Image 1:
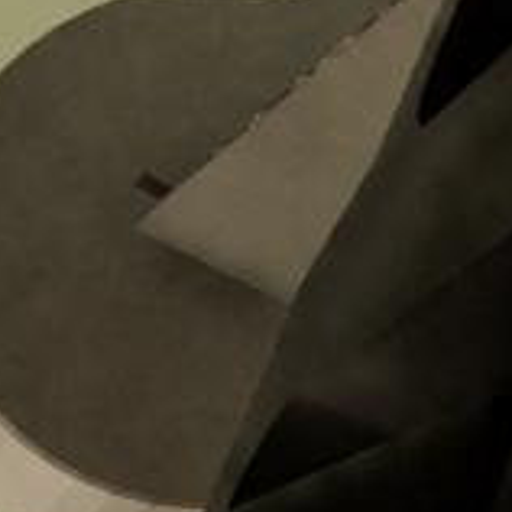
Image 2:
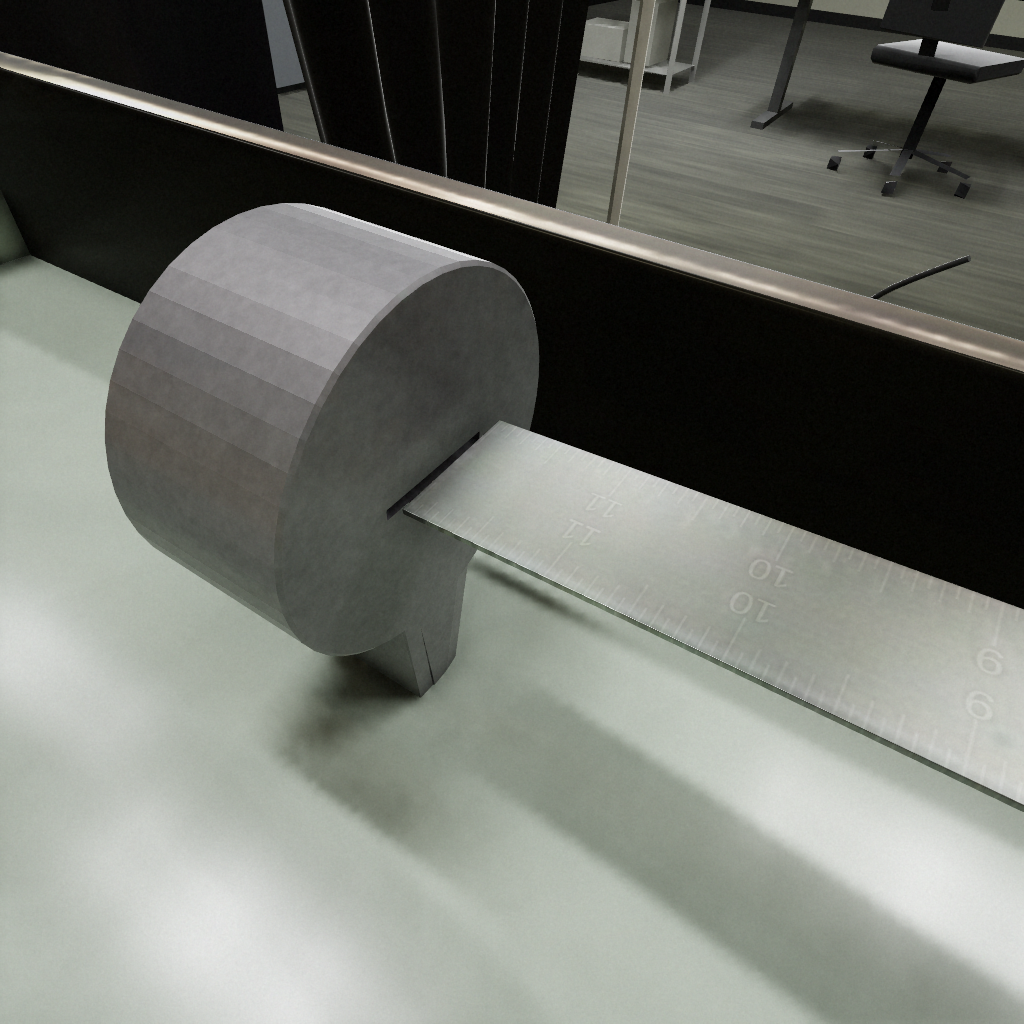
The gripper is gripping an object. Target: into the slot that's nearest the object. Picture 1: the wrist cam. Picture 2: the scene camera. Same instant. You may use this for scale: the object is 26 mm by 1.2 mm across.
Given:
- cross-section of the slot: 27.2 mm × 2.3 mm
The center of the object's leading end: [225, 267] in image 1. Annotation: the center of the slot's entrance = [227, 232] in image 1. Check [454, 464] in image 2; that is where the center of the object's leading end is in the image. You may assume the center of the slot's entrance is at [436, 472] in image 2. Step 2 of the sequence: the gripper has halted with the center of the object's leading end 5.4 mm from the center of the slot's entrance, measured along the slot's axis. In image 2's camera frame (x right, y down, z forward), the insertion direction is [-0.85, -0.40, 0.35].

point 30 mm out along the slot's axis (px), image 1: [284, 164]
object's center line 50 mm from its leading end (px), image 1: [322, 202]
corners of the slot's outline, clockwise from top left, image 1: [144, 170], [318, 277], [308, 292], [134, 184]
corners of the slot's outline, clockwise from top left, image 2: [386, 510], [479, 430], [479, 440], [387, 520]
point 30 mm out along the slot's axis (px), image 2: [586, 543]
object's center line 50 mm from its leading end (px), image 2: [749, 586]
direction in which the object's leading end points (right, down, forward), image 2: [-0.82, -0.35, 0.46]
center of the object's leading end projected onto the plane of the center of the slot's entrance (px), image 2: [427, 451]
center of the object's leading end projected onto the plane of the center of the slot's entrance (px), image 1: [215, 278]

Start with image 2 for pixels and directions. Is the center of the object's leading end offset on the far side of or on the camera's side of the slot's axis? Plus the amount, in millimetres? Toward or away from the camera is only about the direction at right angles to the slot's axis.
camera's side, 6.0 mm

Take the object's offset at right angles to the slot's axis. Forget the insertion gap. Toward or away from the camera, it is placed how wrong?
Too much toward the camera

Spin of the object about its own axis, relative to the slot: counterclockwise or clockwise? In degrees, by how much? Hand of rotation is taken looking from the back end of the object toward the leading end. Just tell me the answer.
counterclockwise, 6 deg

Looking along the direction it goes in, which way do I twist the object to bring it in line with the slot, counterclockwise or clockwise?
Twist it 6° clockwise.

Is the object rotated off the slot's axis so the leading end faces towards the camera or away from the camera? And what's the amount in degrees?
away, 7 deg

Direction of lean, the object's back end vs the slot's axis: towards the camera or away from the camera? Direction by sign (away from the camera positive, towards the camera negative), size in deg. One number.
-7

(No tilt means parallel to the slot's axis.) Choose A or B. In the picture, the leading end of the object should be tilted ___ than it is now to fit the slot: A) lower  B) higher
B

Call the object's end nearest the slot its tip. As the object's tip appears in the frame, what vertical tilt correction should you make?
Tip tilted up
